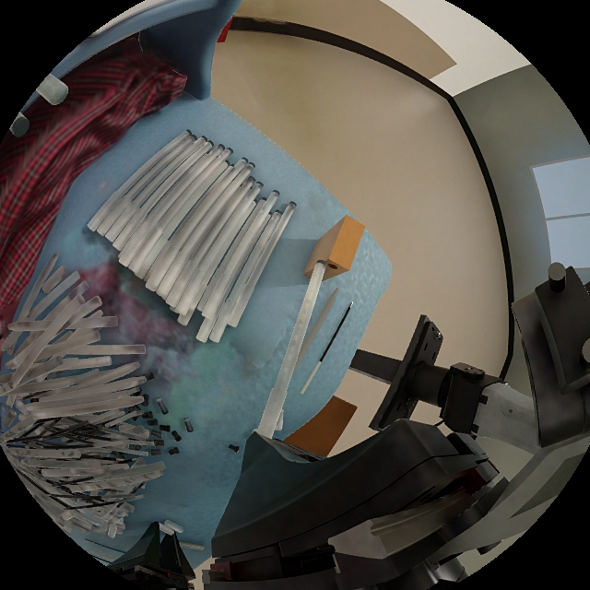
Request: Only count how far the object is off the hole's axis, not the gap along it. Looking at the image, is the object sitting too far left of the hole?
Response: Yes

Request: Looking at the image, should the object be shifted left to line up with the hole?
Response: No

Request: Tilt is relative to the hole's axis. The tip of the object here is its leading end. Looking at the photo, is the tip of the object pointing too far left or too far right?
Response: It's pointing too far left.

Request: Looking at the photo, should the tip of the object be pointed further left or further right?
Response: It should be pointed further right.

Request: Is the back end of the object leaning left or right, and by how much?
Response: Right, 5°

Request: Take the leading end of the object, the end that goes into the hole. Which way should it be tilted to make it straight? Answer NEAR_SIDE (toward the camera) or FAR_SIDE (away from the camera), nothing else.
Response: NEAR_SIDE

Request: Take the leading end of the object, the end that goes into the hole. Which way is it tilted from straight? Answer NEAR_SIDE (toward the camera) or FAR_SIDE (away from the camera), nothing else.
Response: FAR_SIDE

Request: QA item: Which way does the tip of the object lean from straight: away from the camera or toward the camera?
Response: The tip leans 13° away from the camera.
